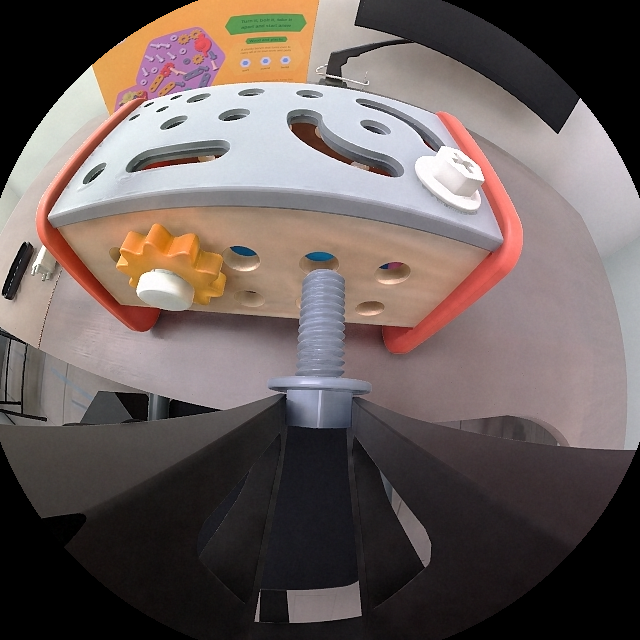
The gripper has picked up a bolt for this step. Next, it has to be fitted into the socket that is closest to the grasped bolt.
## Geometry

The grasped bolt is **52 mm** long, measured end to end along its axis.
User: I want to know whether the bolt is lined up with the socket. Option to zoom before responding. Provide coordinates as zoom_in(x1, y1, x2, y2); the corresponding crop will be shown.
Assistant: zoom_in(160, 150, 450, 440)
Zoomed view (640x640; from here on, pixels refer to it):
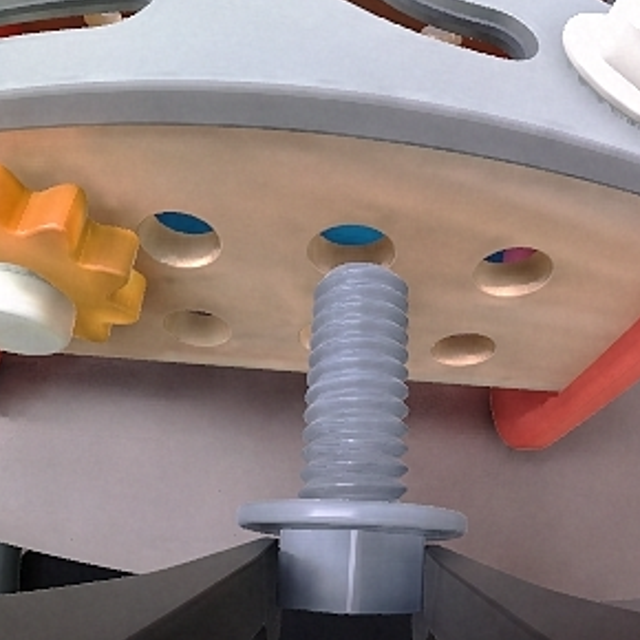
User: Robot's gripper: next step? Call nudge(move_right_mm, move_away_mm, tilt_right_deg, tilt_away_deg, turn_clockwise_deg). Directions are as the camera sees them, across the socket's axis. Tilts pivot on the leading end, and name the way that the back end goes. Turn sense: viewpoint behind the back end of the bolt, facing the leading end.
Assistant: nudge(-2.4, 9.1, 1, -5, 0)
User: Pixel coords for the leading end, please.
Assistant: (364, 282)
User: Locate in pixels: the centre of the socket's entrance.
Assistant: (351, 253)
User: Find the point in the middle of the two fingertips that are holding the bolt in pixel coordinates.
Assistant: (348, 578)
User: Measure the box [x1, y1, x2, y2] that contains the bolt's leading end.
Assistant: [322, 258, 406, 303]
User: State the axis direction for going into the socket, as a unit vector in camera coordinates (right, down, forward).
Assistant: [0.02, -0.89, 0.45]
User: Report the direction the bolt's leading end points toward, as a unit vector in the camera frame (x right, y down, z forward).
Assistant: [0.04, -0.93, 0.37]
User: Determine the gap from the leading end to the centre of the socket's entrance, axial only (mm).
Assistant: 14.0
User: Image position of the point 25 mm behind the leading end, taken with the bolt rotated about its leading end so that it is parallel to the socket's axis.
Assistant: (363, 420)
